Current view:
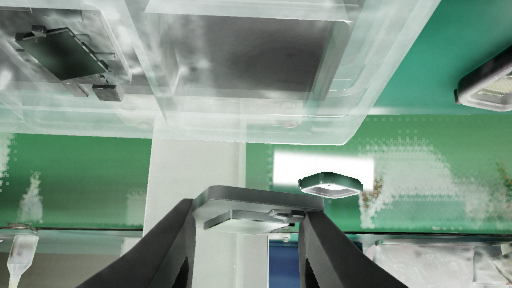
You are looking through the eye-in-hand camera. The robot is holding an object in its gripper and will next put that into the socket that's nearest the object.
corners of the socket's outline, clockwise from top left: (145, 14), (353, 23), (309, 131), (182, 127)
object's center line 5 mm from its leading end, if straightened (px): (243, 226)
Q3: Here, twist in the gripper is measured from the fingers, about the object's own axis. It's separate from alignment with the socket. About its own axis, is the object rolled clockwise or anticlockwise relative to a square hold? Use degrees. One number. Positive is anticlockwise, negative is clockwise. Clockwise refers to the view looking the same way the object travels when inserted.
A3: -20
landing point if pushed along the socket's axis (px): (248, 91)
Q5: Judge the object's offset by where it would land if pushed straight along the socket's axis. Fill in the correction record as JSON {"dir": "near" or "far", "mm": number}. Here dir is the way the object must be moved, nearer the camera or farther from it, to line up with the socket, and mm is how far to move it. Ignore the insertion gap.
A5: {"dir": "near", "mm": 2.7}
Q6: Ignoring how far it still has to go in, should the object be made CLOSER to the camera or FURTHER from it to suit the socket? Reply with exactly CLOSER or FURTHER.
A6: CLOSER
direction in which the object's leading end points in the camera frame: [0.01, -0.94, 0.35]
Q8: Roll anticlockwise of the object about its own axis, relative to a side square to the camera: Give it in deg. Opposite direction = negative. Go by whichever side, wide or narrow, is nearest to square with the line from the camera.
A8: -20
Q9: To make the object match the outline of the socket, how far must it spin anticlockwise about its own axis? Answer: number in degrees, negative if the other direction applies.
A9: 20
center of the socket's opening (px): (247, 87)
